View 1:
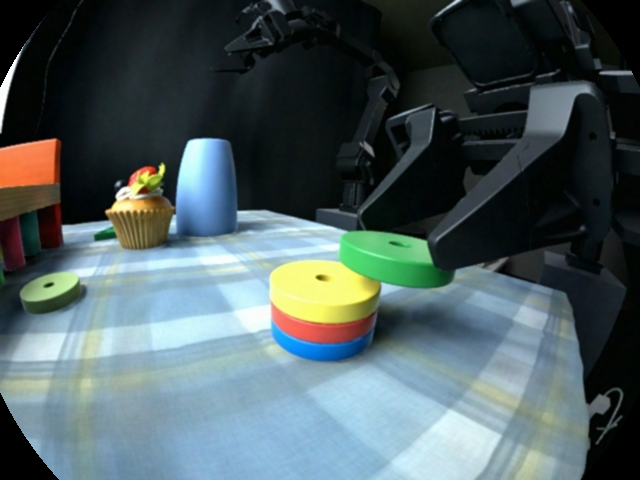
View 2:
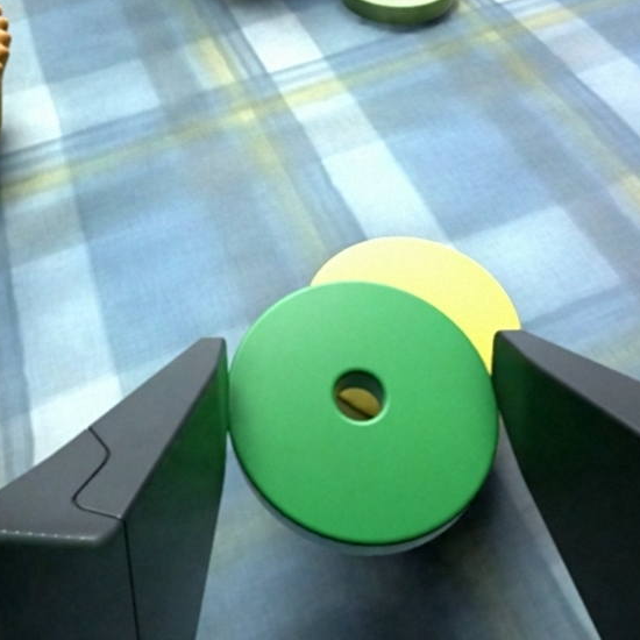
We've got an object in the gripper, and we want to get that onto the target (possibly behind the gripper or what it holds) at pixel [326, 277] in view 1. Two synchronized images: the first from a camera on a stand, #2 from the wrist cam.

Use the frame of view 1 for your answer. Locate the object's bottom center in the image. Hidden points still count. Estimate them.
(396, 265)

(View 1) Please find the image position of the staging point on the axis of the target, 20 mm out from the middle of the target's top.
(330, 226)

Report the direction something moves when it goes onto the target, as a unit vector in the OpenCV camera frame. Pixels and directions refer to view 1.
[-0.07, 0.97, 0.22]

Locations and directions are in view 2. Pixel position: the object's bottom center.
(356, 412)

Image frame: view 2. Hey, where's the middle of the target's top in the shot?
(410, 323)

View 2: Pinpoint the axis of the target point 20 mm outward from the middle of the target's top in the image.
(426, 265)

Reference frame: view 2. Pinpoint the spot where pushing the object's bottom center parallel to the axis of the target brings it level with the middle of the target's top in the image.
(352, 432)

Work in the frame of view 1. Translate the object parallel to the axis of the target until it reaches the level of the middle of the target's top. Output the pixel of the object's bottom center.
(392, 287)

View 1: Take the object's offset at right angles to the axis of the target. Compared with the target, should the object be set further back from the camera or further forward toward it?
Further back

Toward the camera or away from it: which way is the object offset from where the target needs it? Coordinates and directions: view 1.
Toward

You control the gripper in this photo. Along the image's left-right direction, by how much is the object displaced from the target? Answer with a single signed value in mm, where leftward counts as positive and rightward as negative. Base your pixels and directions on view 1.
-25.6 mm

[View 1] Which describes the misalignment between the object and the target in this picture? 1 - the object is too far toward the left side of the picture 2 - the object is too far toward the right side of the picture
2

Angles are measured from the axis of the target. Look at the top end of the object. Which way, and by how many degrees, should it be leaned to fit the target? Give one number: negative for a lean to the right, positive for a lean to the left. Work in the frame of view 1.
+2.7°

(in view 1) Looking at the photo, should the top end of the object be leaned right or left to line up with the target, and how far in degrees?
Left, 2.7°
